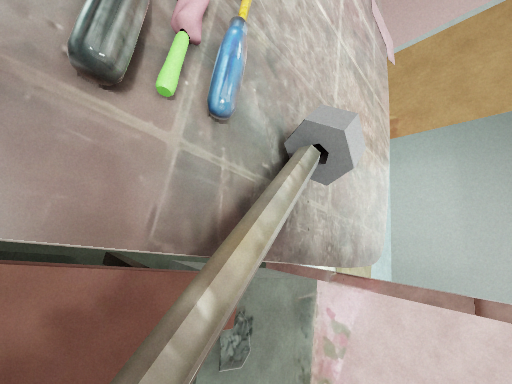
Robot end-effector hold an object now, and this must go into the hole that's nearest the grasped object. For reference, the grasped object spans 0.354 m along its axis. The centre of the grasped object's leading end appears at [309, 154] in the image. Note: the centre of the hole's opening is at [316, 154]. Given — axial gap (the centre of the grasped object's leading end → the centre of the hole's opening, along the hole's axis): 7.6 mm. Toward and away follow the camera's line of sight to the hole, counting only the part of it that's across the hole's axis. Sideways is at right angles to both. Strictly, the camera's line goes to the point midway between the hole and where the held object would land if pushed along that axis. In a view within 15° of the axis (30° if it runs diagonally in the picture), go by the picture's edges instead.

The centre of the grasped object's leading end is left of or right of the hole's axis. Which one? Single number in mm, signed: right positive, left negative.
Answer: -4.8
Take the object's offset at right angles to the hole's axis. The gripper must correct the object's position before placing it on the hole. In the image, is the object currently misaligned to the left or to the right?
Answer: To the left
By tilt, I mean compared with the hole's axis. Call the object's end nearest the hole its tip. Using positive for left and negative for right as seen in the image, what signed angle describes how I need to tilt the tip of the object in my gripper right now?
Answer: -4°
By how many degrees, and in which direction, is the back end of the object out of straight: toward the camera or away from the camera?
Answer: 7°, toward the camera
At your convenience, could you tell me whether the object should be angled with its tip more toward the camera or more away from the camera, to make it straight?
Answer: Toward
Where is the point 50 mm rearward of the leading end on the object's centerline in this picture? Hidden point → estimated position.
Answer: [289, 183]
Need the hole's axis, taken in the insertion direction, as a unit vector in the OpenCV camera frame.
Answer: [0.56, -0.56, 0.61]
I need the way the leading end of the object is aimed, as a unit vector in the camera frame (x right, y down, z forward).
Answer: [0.46, -0.54, 0.71]
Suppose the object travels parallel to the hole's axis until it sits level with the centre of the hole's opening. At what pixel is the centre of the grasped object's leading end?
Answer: [312, 150]
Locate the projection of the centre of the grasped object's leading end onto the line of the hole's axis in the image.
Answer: [313, 158]
